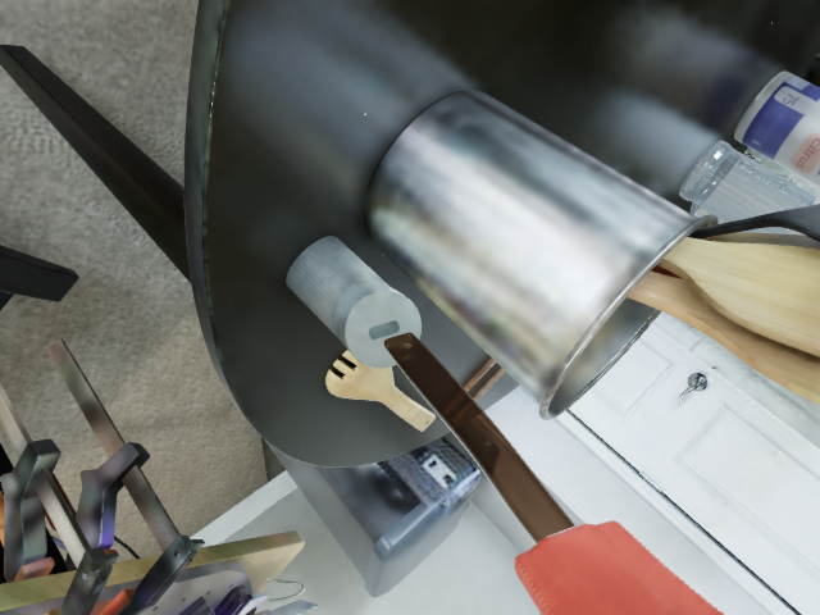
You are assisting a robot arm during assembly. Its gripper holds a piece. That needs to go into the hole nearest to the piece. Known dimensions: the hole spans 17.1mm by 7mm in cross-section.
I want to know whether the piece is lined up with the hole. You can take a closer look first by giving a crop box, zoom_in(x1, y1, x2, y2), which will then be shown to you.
zoom_in(350, 290, 480, 420)
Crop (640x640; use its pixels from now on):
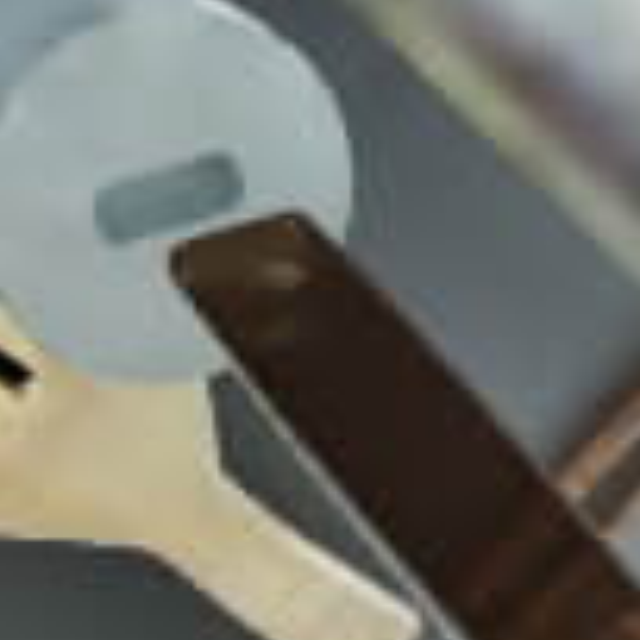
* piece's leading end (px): x=235, y=245
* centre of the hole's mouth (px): x=168, y=198
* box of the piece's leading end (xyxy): [164, 206, 306, 285]
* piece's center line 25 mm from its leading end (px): x=301, y=321
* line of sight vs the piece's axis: 23°
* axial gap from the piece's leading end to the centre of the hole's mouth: 11.6 mm
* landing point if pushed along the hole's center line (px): x=204, y=218
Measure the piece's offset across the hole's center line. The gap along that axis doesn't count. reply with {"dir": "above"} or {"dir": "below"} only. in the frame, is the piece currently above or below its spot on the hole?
{"dir": "below"}
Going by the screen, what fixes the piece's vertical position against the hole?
Bring it higher
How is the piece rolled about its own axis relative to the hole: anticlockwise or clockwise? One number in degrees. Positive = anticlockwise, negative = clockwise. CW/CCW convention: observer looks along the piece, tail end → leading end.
0
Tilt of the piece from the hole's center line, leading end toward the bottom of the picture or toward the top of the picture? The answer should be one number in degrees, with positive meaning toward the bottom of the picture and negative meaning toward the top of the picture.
-2
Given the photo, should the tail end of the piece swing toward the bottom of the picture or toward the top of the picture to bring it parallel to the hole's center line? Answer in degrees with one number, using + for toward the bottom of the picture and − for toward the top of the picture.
-2
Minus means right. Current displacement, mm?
-4.0 mm
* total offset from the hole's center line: 4.7 mm
